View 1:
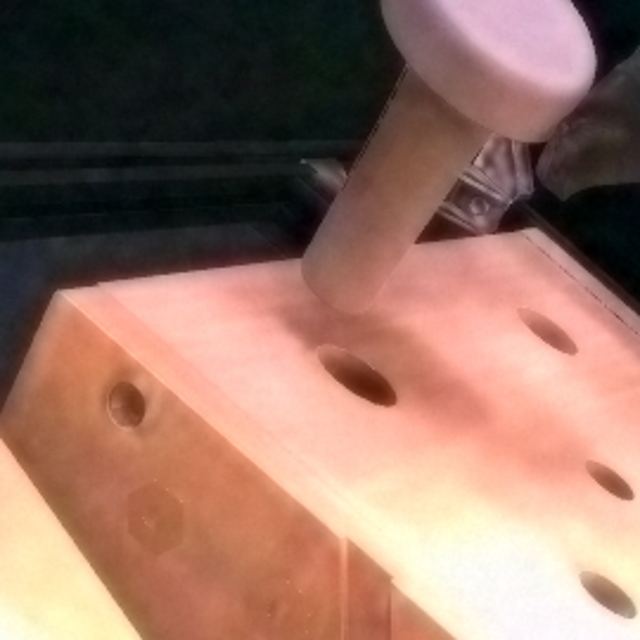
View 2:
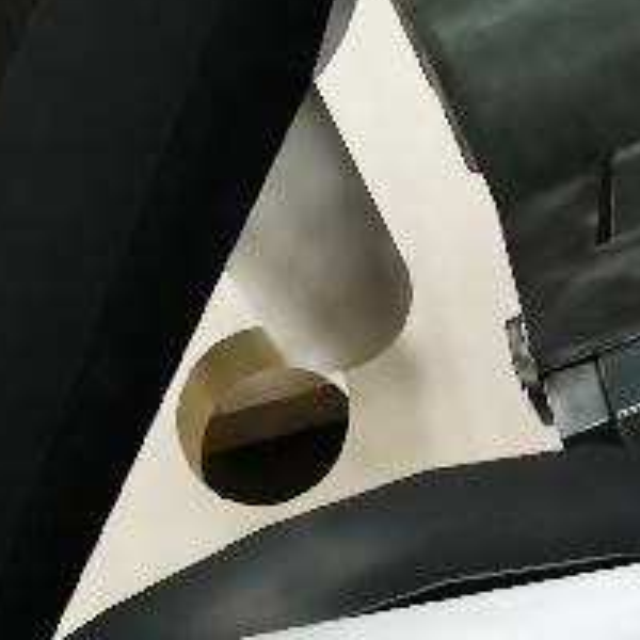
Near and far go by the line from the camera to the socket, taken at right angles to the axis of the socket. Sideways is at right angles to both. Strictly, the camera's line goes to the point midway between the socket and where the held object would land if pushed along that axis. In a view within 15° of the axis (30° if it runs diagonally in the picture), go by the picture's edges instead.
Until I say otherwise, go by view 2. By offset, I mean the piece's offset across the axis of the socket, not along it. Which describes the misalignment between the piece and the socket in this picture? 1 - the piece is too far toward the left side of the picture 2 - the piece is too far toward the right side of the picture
2
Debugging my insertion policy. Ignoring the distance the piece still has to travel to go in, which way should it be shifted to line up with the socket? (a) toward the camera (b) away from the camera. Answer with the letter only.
a
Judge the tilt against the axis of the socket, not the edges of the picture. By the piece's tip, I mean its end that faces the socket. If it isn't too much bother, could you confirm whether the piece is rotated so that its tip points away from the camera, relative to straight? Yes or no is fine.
No
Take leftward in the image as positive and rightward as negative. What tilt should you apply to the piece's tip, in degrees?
4°
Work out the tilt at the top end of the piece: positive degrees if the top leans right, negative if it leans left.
-4°
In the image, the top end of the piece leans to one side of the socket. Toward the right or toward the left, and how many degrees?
Toward the left, 4°
